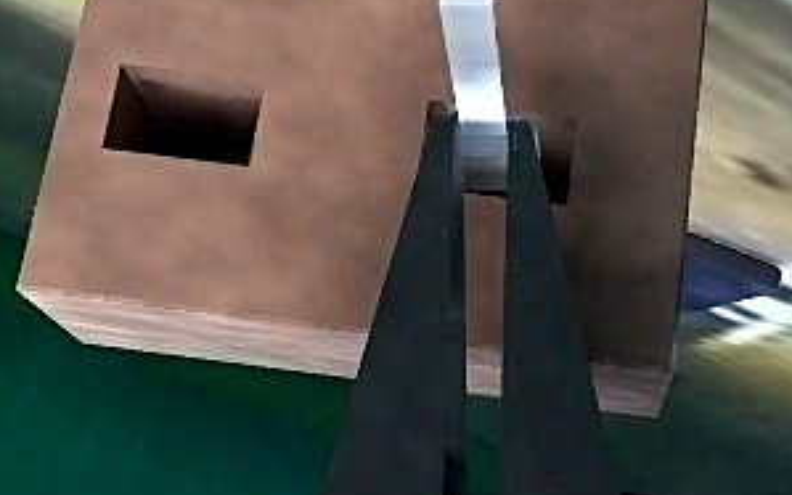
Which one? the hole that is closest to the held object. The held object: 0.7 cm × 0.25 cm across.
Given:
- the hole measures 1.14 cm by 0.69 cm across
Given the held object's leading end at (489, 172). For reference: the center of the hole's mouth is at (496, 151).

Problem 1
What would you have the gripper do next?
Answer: Swing the held object's rear end 3° toward the camera, pivoting on its leading end. Turn it 7° clockwise, as seen from its rear end. Move the held object 3.7 mm away from the camera. Then guide it straight in.
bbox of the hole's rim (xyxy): [415, 99, 577, 205]
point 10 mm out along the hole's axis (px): (493, 110)
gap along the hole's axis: 7.4 mm
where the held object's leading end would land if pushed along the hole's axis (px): (492, 200)
